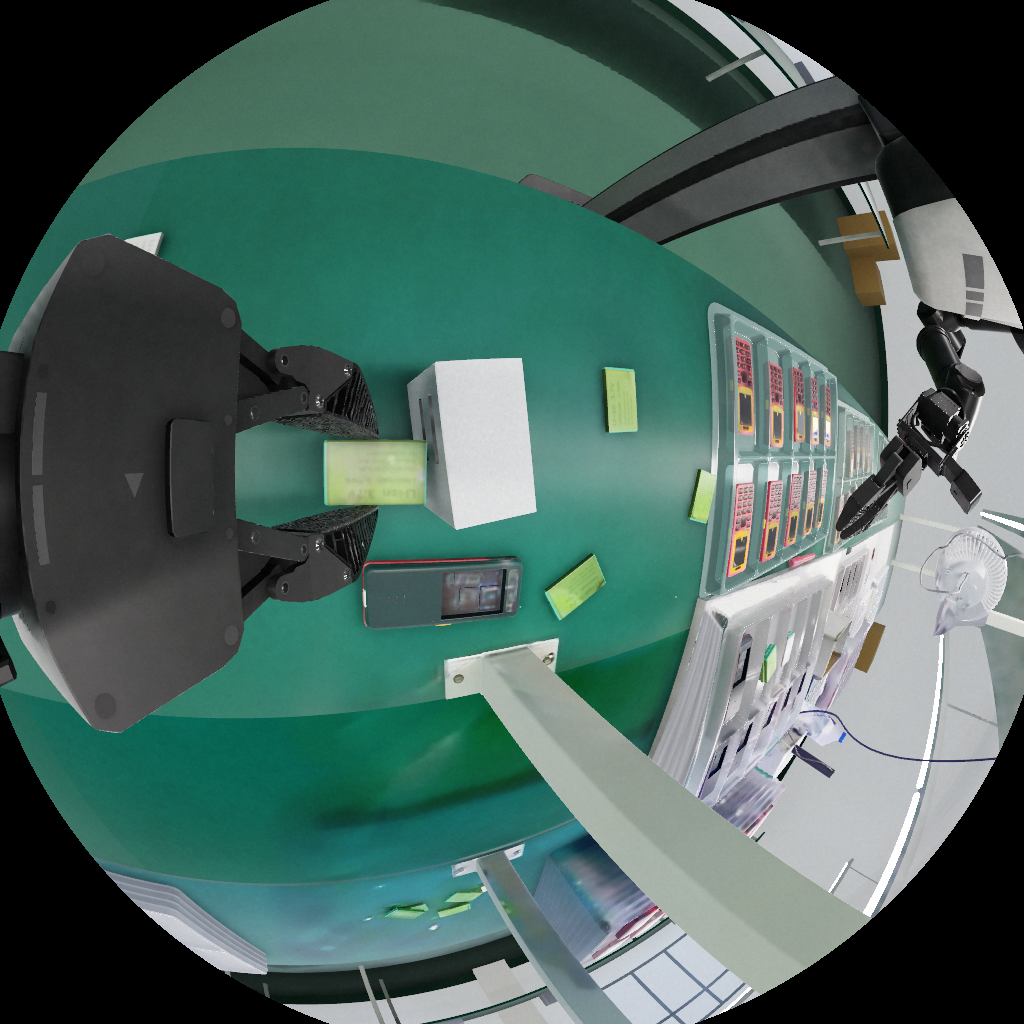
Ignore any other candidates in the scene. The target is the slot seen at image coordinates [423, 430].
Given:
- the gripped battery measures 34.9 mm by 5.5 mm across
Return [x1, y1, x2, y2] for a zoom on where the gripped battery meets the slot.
[260, 330, 490, 560]
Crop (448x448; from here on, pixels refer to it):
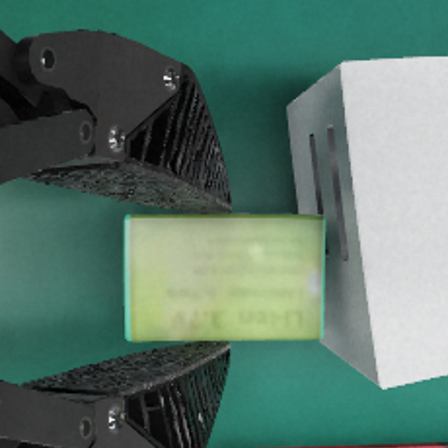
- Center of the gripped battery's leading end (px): (324, 277)
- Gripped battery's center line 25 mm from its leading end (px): (234, 277)
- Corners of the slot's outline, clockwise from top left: (308, 135), (314, 132), (329, 257), (323, 256)
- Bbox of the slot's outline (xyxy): [308, 132, 329, 257]
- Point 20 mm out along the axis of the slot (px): (252, 205)
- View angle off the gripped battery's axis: 84°
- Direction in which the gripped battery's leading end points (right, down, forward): [0.95, -0.01, 0.32]
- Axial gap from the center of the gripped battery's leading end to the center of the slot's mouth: 0.46 cm
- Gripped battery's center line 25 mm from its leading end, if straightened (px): (236, 293)
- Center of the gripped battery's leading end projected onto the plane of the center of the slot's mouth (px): (339, 274)
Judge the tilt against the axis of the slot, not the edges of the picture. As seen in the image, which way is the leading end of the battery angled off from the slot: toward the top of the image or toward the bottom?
bottom
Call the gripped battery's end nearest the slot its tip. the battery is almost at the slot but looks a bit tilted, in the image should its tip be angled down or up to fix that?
its tip should be angled up.
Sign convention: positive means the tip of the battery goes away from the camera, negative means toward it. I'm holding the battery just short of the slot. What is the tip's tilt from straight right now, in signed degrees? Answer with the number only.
-7
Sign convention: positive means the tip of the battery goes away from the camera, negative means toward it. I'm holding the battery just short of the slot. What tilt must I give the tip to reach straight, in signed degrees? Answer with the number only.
7
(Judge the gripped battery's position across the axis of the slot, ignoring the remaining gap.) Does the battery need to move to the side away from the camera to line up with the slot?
Yes
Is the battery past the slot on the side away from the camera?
No
